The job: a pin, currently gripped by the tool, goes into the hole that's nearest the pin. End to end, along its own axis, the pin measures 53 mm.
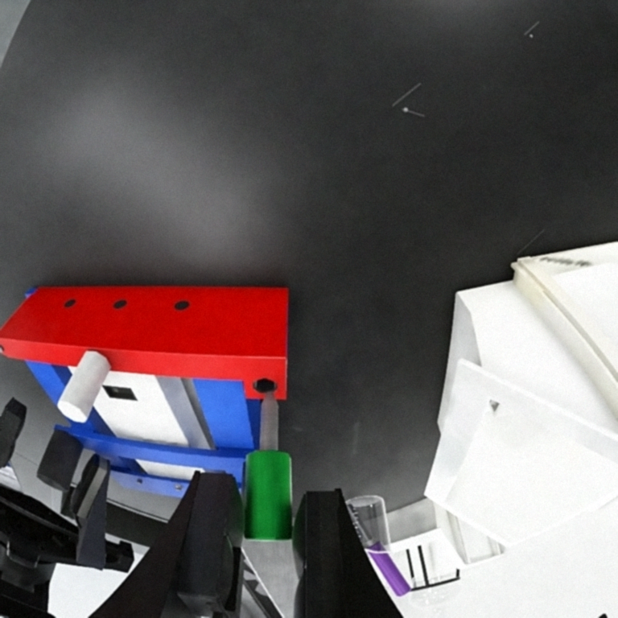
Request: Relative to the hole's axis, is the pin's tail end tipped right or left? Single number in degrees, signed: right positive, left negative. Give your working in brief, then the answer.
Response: Leading end at x=270, y=393
50 mm back along its center line: x=268, y=531
If it were straight, that would be at x=264, y=528
The difference has a component of 4.9 px right
At about 3.43 px/mm, that's 4.9 / 3.43 = 1.4 mm
Its tail end leans asin(1.4 / 50) = 2° that way, so its leading end points left
So: +2
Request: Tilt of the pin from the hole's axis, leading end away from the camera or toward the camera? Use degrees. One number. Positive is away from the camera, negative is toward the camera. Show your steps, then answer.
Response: If it were straight, the pin would be seen about 53° from end-on
It's seen about 62° from end-on
Its tail end leans 62 - 53 = 9° away from the camera, so its leading end points toward the camera
So: -9
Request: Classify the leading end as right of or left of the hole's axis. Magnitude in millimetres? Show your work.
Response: Leading end at x=270, y=393, hole at x=264, y=386
Gap along the axis ≈ 3.1 mm
Pushed straight in, it lands at x=270, y=386
Its miss has a component of 5.5 px right
Scale that way ≈ 2.66 px/mm
Offset = 5.5 / 2.66 = 2.1 mm
So: Right, 2.1 mm
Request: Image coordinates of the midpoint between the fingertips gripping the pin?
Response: x=269, y=496
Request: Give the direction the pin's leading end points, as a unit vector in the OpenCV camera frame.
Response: [-0.04, -0.72, 0.69]
